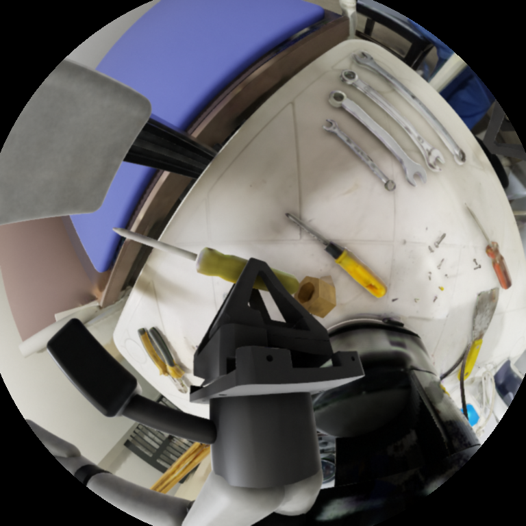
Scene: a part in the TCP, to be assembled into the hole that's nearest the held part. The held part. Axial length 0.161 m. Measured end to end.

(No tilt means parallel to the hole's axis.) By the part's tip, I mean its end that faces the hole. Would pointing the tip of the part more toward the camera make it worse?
Yes

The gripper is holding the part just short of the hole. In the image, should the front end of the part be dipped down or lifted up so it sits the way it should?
down

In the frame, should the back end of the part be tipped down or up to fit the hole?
up
